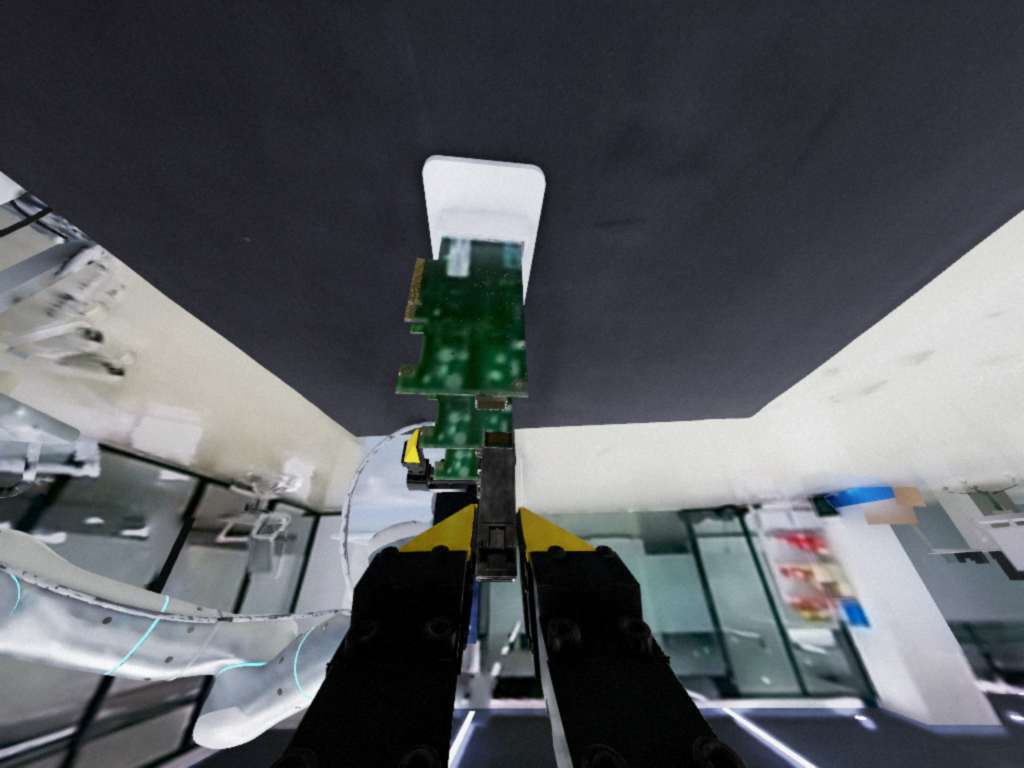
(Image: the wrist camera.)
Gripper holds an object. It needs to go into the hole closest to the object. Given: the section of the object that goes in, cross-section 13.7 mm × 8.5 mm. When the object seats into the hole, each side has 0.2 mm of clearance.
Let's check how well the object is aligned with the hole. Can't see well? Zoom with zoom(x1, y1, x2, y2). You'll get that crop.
zoom(400, 340, 620, 560)
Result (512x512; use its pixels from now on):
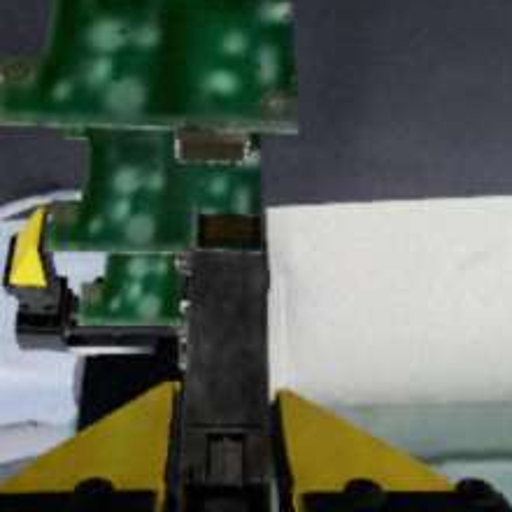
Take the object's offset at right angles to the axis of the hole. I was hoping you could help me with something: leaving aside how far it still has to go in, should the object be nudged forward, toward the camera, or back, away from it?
back
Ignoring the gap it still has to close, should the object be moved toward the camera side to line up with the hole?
No
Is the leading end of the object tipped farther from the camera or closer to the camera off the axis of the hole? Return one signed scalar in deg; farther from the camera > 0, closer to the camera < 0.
6
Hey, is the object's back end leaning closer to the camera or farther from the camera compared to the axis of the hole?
closer
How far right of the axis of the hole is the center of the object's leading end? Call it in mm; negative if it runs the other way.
4
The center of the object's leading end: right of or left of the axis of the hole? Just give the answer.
right
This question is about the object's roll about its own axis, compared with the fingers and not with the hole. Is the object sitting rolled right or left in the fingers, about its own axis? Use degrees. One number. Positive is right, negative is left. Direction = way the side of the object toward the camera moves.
2
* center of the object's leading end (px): (229, 210)
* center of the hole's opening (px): (212, 151)
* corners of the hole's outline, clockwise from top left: (179, 139), (246, 141), (243, 162), (179, 160)
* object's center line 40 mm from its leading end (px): (225, 434)
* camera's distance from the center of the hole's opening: 16.0 cm
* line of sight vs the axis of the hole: 63 degrees
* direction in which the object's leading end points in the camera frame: [-0.01, -0.80, 0.60]
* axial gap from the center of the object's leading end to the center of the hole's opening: 18 mm
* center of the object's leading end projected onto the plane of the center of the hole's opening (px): (229, 128)
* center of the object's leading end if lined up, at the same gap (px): (210, 229)
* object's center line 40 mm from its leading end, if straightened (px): (228, 439)
